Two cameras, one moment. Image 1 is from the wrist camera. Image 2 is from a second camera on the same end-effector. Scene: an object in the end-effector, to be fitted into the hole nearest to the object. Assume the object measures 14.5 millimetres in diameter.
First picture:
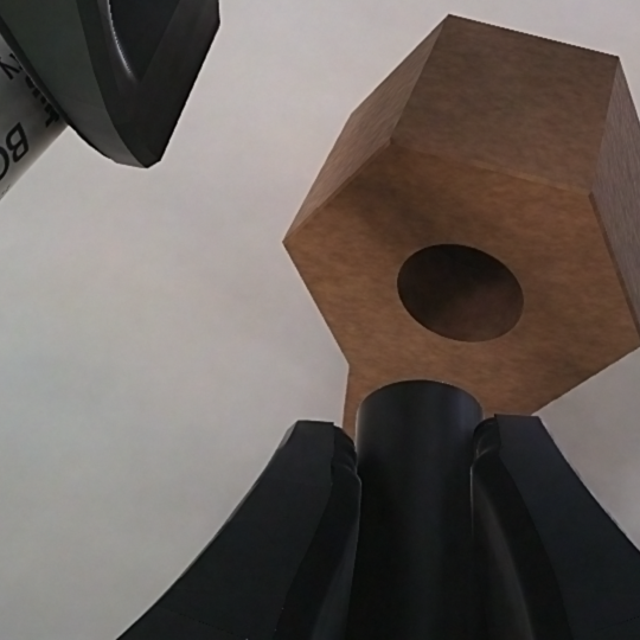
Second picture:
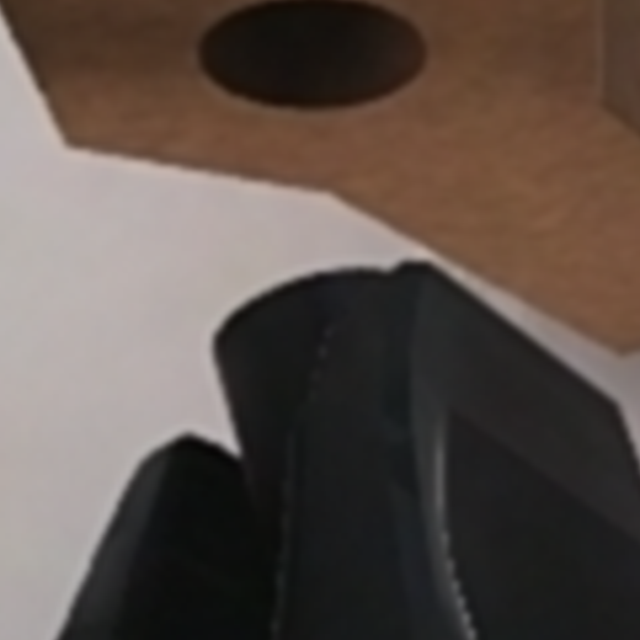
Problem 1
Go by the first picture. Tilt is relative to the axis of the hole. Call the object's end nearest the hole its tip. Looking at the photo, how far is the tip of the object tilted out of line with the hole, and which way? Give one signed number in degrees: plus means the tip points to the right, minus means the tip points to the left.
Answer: -14.4°

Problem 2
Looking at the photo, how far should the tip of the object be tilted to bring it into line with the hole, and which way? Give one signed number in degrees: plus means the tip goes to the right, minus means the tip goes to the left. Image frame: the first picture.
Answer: 14.4°

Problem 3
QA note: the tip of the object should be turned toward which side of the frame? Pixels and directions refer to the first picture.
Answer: Right

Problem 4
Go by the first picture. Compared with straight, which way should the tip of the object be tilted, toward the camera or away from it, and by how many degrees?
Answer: Away from the camera, 5.0°

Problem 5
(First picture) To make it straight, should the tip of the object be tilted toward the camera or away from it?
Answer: The tip should be tilted 5.0° away from the camera.
